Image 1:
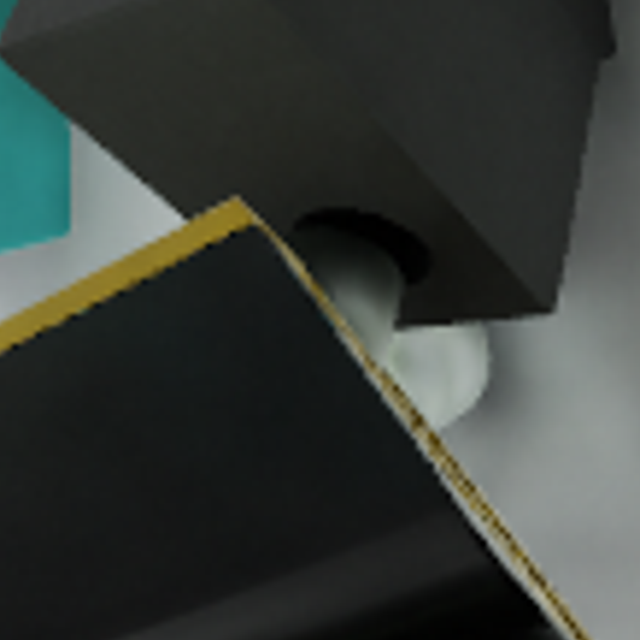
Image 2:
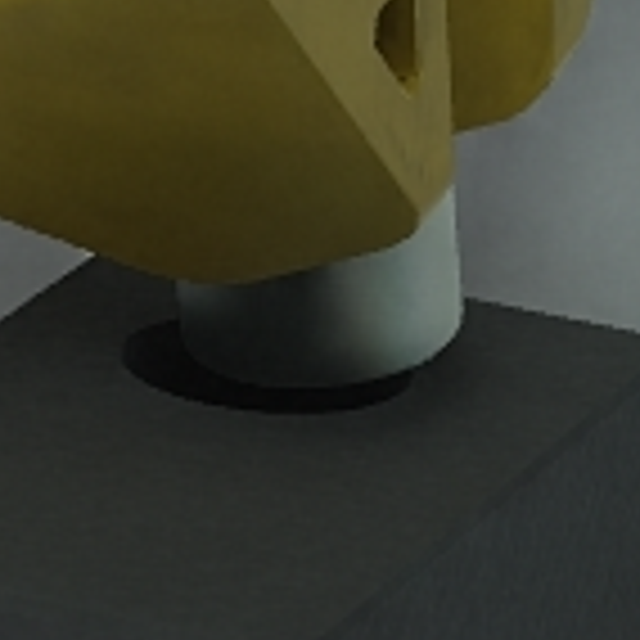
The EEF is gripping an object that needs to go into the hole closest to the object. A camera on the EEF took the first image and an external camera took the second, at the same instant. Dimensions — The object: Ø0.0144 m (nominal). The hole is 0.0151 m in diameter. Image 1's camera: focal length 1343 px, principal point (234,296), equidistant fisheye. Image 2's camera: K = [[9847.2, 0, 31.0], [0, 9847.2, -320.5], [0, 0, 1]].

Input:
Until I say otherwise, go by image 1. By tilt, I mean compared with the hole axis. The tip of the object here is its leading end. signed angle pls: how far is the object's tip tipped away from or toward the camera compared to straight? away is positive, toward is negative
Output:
+10°
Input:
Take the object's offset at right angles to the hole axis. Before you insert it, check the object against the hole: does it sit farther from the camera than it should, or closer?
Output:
Farther
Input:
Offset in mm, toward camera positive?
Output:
-2.2 mm
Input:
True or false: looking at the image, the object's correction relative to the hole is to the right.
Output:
True
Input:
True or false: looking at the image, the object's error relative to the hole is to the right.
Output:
False
